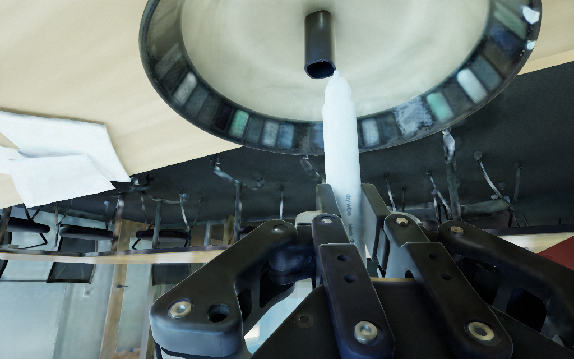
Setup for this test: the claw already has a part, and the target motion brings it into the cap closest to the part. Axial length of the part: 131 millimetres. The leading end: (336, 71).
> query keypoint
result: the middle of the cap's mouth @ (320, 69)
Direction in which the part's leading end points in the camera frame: [0.00, -0.95, 0.32]
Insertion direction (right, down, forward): [0.01, -0.96, 0.30]
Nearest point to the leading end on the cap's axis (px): (320, 70)
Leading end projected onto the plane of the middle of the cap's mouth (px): (336, 70)
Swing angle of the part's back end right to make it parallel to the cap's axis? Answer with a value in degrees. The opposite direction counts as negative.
-1
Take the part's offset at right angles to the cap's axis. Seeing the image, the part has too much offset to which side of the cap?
The right
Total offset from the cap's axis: 9 mm
